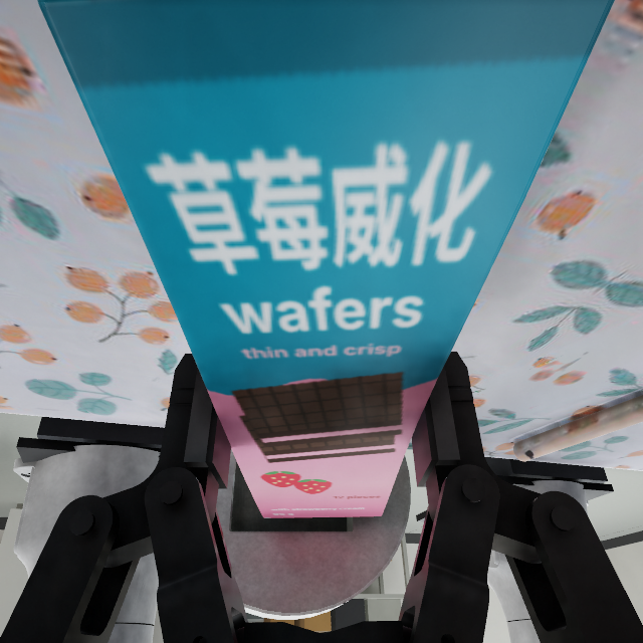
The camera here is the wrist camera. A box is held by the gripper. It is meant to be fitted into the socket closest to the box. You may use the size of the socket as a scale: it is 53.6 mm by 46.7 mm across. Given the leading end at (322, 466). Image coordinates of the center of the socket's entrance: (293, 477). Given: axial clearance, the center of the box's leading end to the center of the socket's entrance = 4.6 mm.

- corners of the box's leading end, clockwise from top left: (268, 420), (376, 419), (383, 517), (263, 518)
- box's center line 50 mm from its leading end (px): (322, 425)
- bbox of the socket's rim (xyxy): [229, 426, 354, 532]
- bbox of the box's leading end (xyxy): [263, 419, 383, 518]
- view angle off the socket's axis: 17°
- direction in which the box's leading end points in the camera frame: [0.00, 0.54, 0.84]
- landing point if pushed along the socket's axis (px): (321, 469)
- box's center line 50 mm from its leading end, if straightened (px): (339, 424)

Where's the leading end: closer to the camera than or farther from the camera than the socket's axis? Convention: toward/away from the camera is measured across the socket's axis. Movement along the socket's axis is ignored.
farther

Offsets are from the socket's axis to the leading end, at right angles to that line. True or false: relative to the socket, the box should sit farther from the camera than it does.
False

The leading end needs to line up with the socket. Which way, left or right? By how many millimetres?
left, 11 mm

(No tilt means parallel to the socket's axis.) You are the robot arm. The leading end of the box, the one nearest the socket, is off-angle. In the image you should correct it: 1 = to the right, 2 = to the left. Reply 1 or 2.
2

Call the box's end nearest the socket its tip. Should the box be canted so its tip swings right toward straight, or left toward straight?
Left

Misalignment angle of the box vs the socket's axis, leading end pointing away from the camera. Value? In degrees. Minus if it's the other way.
3
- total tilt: 7°
